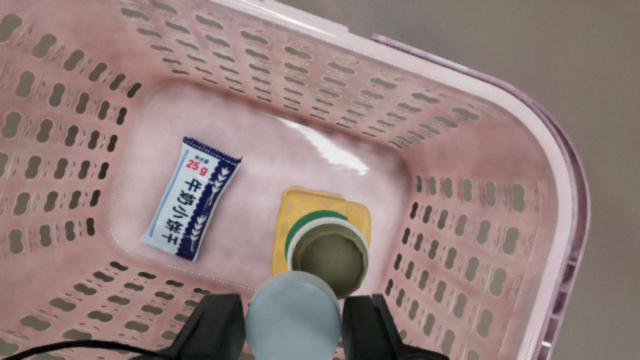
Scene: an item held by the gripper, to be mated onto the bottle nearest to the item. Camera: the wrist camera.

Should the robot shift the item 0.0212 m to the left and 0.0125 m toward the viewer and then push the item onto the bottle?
No. That move goes the wrong way. Tilt the item's back end 3 deg to the right and 3 deg away from the viewer, pivoting on its leading end. Shift the item 0.0212 m to the right and 0.0125 m toward the viewer. Then guide it straight on.
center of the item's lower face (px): (294, 316)
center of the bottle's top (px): (332, 265)
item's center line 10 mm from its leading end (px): (293, 325)
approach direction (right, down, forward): [-0.08, -0.02, 1.00]
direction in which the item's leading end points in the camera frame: [-0.02, 0.01, 1.00]
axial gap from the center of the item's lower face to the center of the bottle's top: 0.0181 m
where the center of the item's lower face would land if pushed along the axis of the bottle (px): (293, 302)
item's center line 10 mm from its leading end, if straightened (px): (295, 326)
